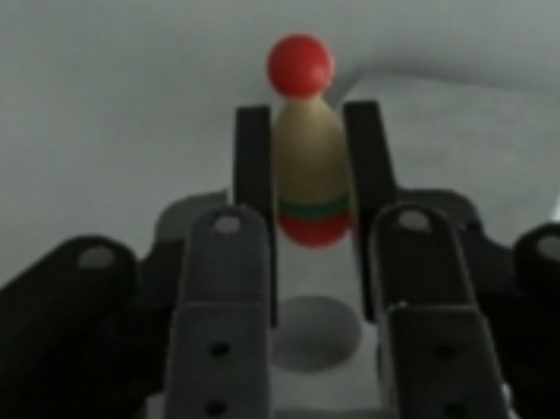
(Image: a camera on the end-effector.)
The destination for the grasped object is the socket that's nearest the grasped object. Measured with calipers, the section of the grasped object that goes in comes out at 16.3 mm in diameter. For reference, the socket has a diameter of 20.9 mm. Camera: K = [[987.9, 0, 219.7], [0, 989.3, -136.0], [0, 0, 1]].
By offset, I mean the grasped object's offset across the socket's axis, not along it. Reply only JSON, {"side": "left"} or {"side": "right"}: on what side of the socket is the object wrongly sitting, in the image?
{"side": "right"}
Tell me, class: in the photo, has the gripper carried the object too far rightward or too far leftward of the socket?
It has carried it too far rightward.
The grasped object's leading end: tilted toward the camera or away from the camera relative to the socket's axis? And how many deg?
away, 1°
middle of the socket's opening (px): (307, 332)
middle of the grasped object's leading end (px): (316, 229)
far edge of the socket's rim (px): (304, 295)
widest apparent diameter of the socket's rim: 108 px
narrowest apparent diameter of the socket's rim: 78 px
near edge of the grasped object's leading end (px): (319, 252)
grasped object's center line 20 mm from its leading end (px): (306, 135)
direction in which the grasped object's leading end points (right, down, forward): [0.11, 0.95, 0.28]
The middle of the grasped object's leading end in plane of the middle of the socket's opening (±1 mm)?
no
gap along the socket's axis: 23 mm
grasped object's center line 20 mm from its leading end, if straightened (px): (305, 134)
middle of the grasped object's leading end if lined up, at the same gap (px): (295, 229)
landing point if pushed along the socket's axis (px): (327, 332)
